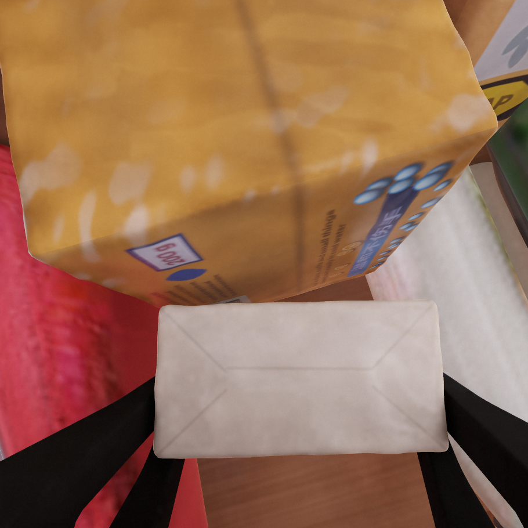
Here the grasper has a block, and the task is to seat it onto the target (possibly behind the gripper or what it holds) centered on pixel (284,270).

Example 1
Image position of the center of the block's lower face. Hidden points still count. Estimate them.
[297, 312]
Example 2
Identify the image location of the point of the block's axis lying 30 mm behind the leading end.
[300, 400]
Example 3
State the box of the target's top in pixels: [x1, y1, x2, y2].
[39, 141, 495, 324]
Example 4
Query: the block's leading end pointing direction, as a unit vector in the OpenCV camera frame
[-0.02, -0.99, 0.15]
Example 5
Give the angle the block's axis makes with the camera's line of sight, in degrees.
84°
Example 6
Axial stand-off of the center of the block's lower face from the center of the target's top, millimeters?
12 mm
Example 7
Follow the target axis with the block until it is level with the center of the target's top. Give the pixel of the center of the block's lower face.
[288, 280]
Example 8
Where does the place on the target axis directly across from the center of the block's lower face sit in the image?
[295, 306]
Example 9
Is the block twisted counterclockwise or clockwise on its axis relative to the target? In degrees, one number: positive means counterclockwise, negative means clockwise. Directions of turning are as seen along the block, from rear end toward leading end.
1
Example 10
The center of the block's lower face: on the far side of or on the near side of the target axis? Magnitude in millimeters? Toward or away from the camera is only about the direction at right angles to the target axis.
Far side, 15 mm
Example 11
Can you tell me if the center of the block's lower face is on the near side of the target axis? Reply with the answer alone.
No
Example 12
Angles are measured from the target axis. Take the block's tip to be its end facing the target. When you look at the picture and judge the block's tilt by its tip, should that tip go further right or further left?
The tip should go further left.
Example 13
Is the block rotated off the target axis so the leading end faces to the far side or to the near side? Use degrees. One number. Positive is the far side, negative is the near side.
-2
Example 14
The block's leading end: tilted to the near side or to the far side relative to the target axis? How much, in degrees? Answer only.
Near side, 2°
